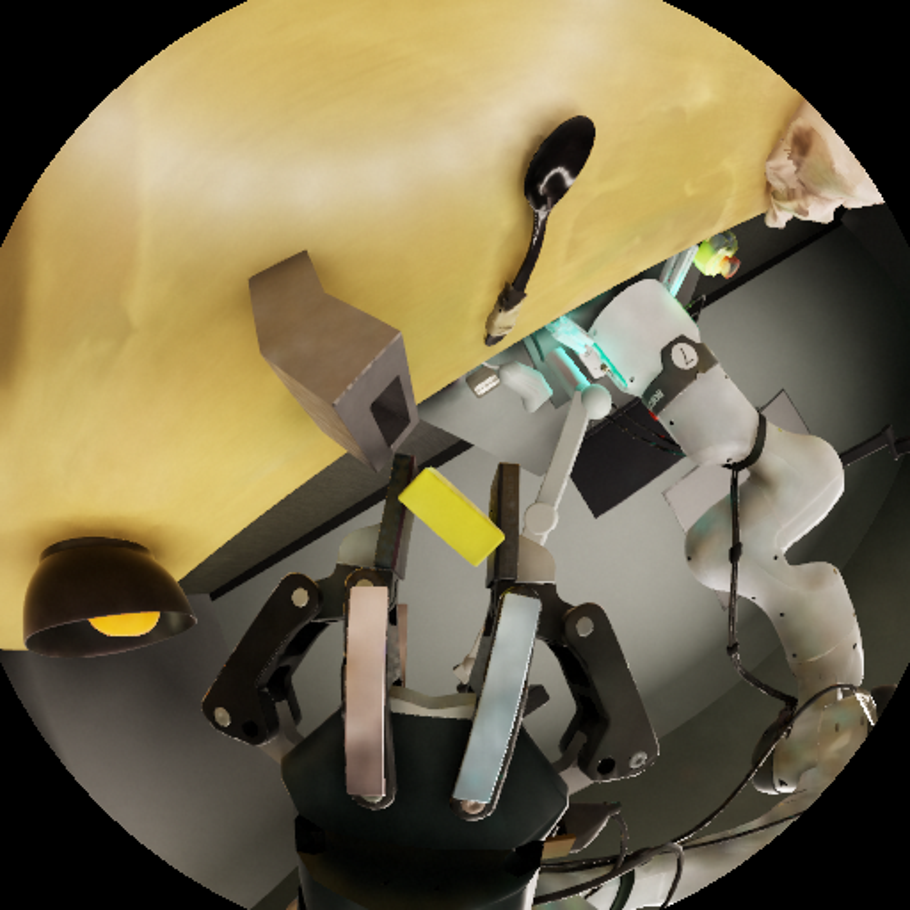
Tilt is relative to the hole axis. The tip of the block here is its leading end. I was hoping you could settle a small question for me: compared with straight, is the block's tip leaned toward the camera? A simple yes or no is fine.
Yes
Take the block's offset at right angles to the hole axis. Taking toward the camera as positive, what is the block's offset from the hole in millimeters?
6 mm
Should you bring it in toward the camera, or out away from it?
Out away from it
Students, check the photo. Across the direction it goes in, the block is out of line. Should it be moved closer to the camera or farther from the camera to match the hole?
Farther
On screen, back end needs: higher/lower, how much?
Higher, 9°
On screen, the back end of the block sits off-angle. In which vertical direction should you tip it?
Up
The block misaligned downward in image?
Yes
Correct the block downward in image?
No
